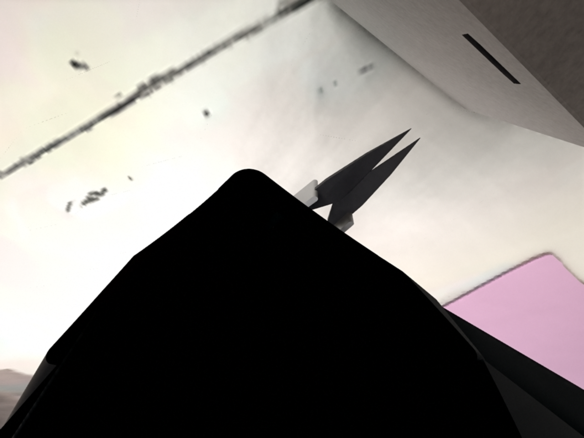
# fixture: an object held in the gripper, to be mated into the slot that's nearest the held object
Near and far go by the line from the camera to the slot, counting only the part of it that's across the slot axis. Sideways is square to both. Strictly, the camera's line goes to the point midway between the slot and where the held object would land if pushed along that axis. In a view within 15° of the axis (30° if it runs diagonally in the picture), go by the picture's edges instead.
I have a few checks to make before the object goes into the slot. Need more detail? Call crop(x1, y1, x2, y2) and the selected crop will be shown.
crop(264, 0, 584, 320)
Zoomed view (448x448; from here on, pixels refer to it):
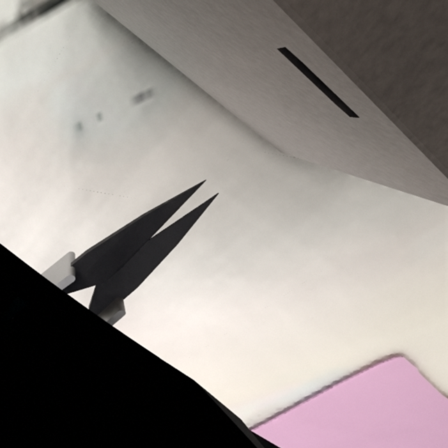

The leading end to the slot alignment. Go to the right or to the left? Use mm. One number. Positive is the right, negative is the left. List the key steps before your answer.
Leading end at (212, 186), slot at (319, 84)
Gap along the axis ≈ 19.3 mm
Pushed straight in, it lands at (306, 76)
Its miss has a component of 15.2 px to the left
Scale that way ≈ 6.5 px/mm
Offset = 15.2 / 6.5 = 2.3 mm
Final answer: 2.3

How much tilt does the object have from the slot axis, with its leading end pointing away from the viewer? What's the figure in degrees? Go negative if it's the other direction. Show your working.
If it were straight, the object would be seen about 89° from end-on
It's seen about 91° from end-on
Its rear end leans 91 - 89 = 2° away from the viewer, so its leading end points toward the viewer
Final answer: -2

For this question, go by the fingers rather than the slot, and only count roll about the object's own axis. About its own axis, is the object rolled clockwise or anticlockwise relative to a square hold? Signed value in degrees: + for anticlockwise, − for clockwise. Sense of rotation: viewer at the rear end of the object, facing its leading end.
-12

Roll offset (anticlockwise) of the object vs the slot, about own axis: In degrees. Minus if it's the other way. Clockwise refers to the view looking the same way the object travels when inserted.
-5

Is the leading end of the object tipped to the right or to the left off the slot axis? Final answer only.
Right

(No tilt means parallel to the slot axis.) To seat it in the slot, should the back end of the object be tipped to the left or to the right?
right
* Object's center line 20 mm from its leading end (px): (132, 253)
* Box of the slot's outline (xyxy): [278, 47, 358, 117]
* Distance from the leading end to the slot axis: 2.3 mm
